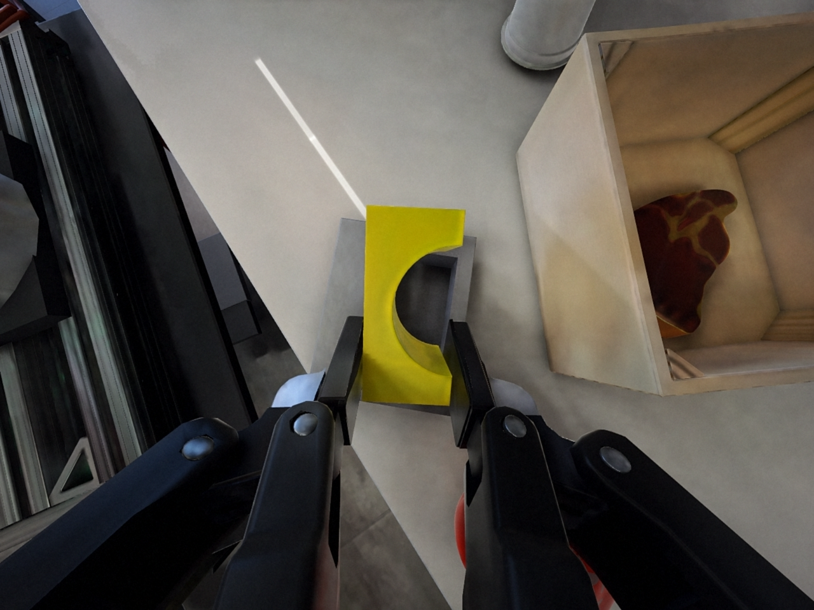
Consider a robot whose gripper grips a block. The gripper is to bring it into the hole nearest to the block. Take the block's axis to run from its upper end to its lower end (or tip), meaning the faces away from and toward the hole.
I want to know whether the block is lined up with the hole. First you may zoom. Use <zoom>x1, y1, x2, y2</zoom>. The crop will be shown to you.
<zoom>240, 150, 560, 470</zoom>
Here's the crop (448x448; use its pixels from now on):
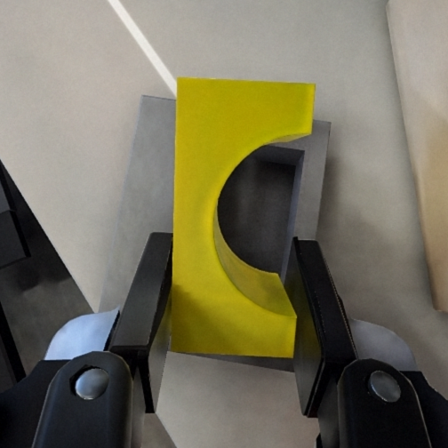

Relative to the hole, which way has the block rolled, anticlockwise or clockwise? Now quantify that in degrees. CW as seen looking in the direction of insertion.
Anticlockwise, 6.1°

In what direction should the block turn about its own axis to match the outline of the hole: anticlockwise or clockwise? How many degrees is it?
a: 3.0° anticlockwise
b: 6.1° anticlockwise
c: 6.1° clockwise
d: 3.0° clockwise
c

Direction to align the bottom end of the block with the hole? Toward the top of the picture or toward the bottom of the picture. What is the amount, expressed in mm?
Down, 6.1 mm

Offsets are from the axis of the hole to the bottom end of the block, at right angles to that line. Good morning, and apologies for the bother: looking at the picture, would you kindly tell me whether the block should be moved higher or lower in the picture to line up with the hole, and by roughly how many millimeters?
Lower, by 6.1 mm

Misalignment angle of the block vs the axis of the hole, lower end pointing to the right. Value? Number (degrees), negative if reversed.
-1.6

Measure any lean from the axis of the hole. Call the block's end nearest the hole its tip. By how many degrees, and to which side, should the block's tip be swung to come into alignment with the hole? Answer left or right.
1.6 degrees, right

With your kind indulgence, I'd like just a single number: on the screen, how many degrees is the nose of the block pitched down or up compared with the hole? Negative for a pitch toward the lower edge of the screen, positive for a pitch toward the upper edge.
+15.9°
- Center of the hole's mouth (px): x=250, y=230
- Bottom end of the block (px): x=235, y=207
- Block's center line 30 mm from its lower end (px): x=238, y=224
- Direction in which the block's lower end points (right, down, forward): [-0.01, -0.16, 0.99]

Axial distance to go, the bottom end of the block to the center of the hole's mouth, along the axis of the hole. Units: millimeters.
Unclear when looking along the axis: roughly 8 to 21 mm. A side view would help.
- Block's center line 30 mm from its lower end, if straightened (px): x=234, y=187
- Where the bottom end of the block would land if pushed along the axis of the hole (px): x=236, y=213
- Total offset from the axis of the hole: 7.7 mm
